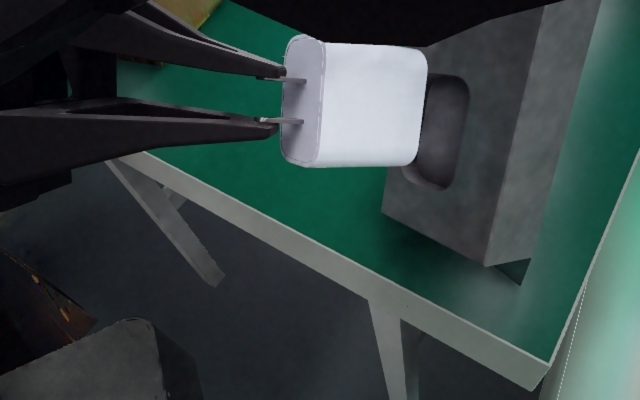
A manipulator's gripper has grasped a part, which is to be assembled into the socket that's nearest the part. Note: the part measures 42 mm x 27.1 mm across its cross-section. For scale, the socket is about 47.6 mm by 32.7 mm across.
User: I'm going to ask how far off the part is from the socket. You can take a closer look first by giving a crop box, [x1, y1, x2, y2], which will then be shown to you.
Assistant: [240, 0, 620, 380]
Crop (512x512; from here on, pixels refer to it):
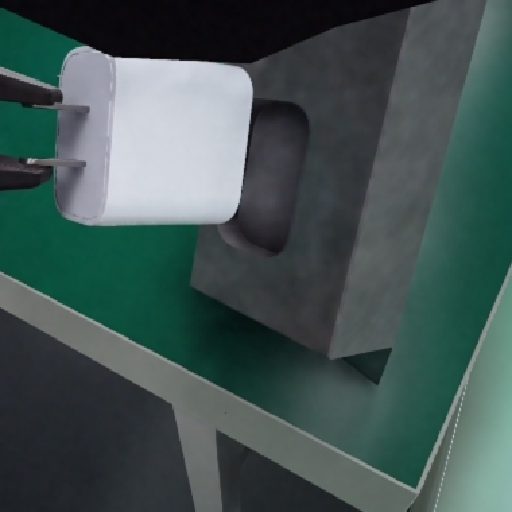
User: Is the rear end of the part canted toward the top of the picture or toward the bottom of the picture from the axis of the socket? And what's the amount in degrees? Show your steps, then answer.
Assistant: Leading end at [213, 146]
50 mm back along its center line: [54, 134]
If it were straight, that would be at [52, 135]
The difference has a component of 1.0 px toward the top of the picture
At about 4.35 px/mm, that's 1.0 / 4.35 = 0.2 mm
Its rear end leans asin(0.2 / 50) = 0° that way
Final answer: 0 degrees
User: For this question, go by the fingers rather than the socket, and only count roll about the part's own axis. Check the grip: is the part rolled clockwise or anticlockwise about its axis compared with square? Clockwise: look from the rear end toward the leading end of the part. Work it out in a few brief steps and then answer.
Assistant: Across its leading end, its midline runs from [205, 220] to [222, 67]
Square in the fingers, that would run from [200, 219] to [227, 67]
So it's rolled about 6° anticlockwise
Final answer: Anticlockwise
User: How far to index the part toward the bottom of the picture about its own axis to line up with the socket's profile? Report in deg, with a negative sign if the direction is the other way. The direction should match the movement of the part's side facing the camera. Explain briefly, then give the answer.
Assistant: Across its leading end, its midline runs from [205, 220] to [222, 67]
Matched to the socket, that would run from [201, 219] to [226, 67]
So it's rolled about 5° toward the top of the picture
Final answer: 5
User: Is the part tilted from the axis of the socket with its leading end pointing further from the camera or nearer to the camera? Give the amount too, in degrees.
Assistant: 1 degree further
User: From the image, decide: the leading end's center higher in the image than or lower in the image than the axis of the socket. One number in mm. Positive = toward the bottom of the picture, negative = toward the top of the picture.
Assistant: -8.7
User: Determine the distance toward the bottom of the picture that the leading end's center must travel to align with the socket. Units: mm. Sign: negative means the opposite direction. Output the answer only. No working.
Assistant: 8.7
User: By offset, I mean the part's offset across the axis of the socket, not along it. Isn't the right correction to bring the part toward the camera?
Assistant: No
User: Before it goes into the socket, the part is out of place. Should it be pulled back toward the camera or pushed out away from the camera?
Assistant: Pushed out
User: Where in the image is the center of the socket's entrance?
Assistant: [258, 178]
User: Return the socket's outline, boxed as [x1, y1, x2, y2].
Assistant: [212, 95, 315, 266]
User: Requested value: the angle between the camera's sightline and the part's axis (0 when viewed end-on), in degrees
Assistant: 48
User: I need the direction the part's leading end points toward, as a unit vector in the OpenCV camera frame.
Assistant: [0.84, -0.06, 0.54]
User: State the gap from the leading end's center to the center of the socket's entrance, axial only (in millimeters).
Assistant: 25.7
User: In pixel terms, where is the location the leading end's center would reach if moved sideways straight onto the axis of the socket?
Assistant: [194, 176]
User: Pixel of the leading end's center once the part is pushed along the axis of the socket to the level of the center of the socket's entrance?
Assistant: [278, 150]
